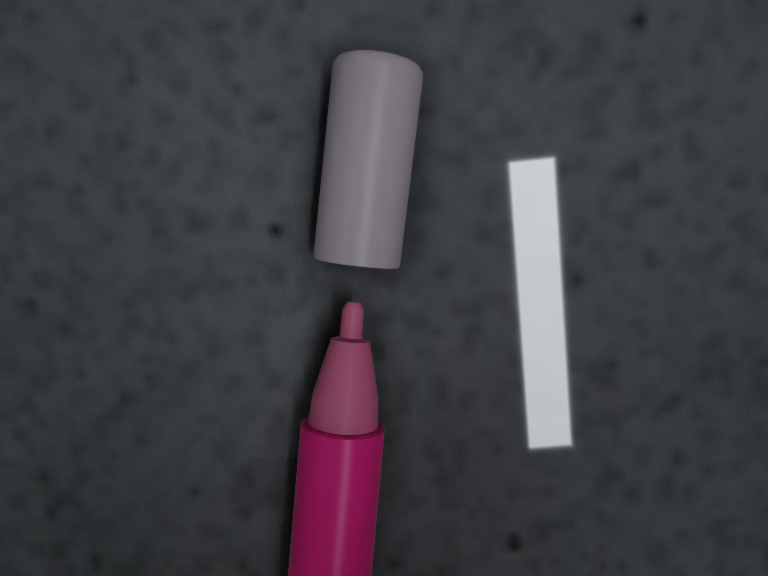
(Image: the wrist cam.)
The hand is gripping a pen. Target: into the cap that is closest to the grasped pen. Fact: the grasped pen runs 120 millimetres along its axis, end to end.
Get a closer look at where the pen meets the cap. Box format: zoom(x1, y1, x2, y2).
zoom(200, 150, 470, 420)
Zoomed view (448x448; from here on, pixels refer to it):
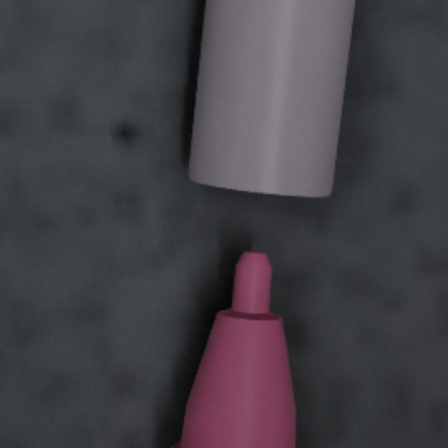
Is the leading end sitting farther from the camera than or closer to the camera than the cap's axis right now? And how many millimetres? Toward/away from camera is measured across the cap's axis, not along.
Hard to tell from this view: somewhere between 5.0 mm closer and 6.0 mm farther. A closer look or another angle would help.
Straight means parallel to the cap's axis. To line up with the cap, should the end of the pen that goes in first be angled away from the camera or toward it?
toward
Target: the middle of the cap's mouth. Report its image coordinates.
(260, 186)
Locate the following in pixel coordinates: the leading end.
(255, 252)
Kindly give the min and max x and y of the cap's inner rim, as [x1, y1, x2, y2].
[196, 178, 323, 195]
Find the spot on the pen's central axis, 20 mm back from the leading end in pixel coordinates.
(239, 430)
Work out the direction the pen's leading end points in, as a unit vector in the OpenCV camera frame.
[0.09, -1.00, -0.03]
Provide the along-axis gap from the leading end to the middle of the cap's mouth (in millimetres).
7.2 mm
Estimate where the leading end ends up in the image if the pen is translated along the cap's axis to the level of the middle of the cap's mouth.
(262, 188)
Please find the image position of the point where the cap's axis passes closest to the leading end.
(253, 249)
